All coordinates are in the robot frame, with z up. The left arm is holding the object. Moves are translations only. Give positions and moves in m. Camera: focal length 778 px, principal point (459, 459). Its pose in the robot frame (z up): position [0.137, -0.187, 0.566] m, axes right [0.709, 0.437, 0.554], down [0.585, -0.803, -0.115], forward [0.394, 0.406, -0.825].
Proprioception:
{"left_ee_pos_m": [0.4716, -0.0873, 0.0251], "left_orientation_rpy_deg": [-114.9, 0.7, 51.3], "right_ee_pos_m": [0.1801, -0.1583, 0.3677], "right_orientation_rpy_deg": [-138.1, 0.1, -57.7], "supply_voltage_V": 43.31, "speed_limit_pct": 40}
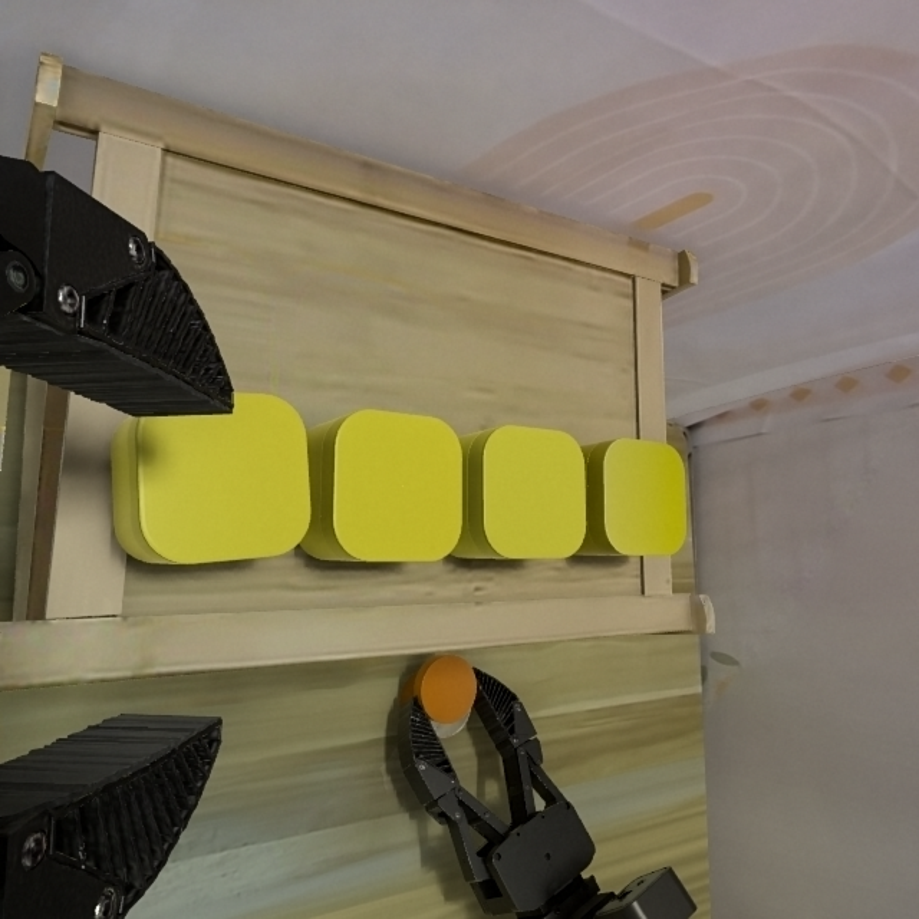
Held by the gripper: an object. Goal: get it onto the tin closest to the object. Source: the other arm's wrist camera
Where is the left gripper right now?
[0.4716, -0.0873, 0.0251]
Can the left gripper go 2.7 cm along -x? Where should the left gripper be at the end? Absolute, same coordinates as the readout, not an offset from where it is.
[0.4446, -0.0873, 0.0251]
